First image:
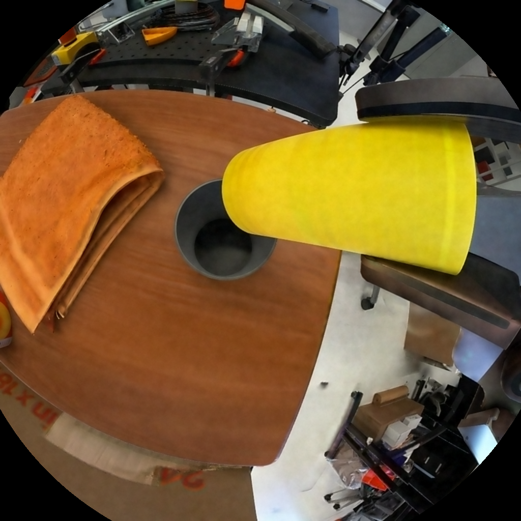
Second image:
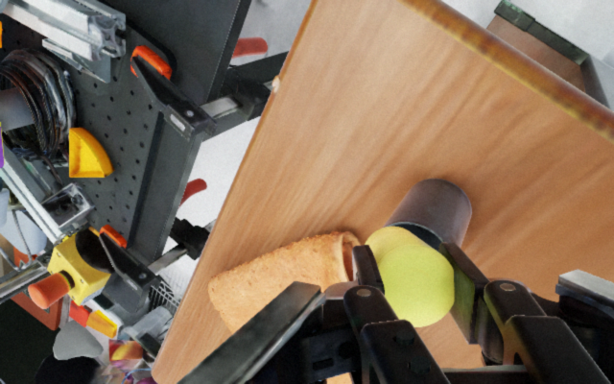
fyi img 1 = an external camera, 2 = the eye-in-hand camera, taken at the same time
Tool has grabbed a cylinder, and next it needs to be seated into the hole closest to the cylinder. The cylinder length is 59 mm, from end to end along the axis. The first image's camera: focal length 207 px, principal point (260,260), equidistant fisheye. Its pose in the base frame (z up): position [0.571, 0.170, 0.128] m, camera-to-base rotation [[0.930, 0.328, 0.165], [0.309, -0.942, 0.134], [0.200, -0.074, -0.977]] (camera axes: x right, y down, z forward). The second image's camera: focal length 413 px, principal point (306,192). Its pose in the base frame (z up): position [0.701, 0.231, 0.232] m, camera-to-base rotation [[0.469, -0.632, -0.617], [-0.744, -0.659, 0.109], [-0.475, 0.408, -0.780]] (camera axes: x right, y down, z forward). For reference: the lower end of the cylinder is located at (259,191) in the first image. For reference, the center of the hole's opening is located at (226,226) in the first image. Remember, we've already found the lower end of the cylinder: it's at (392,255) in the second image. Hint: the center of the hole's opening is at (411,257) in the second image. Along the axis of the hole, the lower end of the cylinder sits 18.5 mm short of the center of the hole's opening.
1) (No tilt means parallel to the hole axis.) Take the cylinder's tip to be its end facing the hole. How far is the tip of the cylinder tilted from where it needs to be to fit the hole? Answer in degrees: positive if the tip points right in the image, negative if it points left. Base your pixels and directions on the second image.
-12.9°
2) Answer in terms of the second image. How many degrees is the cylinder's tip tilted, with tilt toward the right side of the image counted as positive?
-12.9°
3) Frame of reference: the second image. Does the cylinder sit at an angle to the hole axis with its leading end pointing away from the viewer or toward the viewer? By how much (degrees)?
Away, 32.4°
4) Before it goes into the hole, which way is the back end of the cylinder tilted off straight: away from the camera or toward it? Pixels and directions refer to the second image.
The back end is tilted 32.4° toward the camera.
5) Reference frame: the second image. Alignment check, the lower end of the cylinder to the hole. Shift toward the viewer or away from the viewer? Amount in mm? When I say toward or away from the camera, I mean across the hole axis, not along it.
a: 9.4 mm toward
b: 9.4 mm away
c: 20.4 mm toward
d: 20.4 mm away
b
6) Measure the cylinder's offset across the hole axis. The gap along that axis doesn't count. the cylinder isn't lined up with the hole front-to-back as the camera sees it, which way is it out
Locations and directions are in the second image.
forward, toward the camera
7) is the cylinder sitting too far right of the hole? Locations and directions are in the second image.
no
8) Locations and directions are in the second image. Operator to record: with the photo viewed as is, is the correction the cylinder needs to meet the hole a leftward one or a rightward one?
Rightward
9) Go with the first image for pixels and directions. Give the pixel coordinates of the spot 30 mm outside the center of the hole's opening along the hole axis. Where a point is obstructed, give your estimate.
(231,199)
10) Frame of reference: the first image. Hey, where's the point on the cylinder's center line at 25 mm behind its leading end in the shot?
(323,188)
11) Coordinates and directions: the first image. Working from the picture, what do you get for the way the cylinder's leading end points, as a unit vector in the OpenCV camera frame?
[-0.66, -0.20, 0.72]
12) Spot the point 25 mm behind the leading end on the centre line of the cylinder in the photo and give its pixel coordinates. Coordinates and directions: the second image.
(400,266)
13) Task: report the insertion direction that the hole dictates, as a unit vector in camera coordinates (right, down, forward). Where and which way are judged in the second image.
[0.48, -0.41, 0.78]
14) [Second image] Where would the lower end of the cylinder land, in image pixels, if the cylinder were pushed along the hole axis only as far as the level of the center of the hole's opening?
(403,237)
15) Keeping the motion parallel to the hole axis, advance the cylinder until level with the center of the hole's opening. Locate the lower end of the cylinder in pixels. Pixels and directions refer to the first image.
(250,208)
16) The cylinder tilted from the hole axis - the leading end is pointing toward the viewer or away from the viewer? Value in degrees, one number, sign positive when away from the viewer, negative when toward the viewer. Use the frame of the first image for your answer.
6.1
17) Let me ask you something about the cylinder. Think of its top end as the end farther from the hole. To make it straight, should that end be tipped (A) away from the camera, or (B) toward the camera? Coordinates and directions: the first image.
A
